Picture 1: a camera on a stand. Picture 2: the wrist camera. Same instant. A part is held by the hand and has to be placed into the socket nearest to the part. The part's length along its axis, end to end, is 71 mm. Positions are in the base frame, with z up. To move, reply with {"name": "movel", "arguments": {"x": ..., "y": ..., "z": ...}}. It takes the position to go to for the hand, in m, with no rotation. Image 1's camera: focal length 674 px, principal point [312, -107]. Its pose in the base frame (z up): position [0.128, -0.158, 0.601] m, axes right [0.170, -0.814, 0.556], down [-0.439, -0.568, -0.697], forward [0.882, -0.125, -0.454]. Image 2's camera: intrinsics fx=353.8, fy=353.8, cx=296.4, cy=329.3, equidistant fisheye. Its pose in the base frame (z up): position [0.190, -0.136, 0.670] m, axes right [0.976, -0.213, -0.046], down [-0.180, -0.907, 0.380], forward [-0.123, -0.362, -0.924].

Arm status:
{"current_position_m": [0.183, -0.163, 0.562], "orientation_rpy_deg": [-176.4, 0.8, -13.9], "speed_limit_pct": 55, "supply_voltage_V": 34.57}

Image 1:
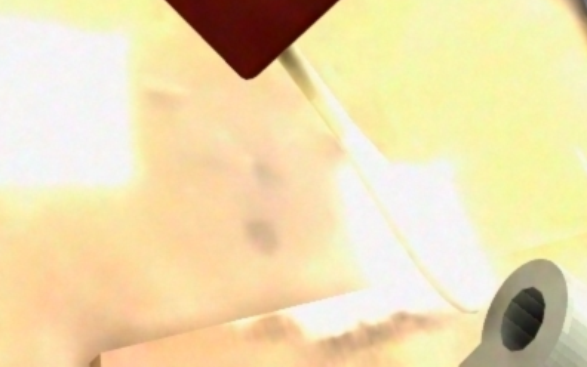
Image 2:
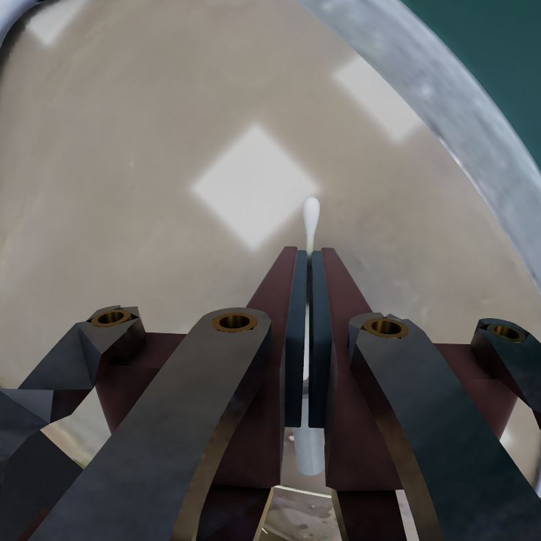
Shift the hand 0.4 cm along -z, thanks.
{"name": "movel", "arguments": {"x": 0.183, "y": -0.163, "z": 0.558}}

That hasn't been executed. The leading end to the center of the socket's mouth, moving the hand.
{"name": "movel", "arguments": {"x": 0.182, "y": -0.166, "z": 0.565}}
